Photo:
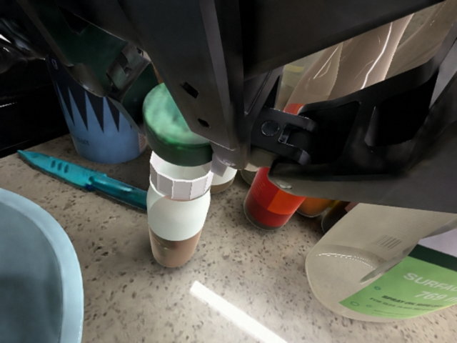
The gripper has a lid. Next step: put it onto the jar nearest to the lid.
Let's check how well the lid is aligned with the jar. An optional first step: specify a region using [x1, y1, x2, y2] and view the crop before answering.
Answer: [90, 90, 220, 220]
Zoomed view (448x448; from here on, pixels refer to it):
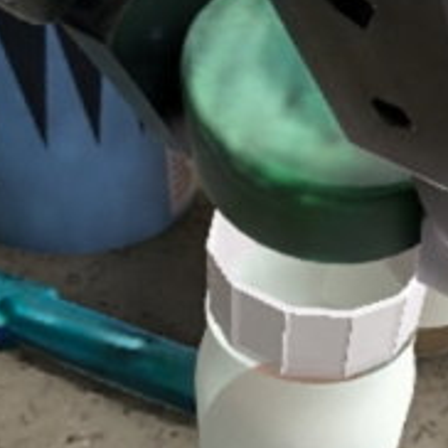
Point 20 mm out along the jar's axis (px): (336, 133)
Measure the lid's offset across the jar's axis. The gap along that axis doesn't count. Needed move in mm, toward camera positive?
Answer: 4 mm
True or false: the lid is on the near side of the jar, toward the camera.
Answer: False
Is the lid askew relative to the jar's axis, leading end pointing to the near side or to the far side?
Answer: Far side
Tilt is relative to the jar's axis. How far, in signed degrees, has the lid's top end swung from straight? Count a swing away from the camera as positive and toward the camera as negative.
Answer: -19.8°
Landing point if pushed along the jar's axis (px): (328, 224)
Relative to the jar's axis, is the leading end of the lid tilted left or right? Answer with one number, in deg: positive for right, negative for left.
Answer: 0.0
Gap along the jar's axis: 15 mm
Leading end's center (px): (337, 147)
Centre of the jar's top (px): (325, 238)
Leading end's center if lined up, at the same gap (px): (333, 160)
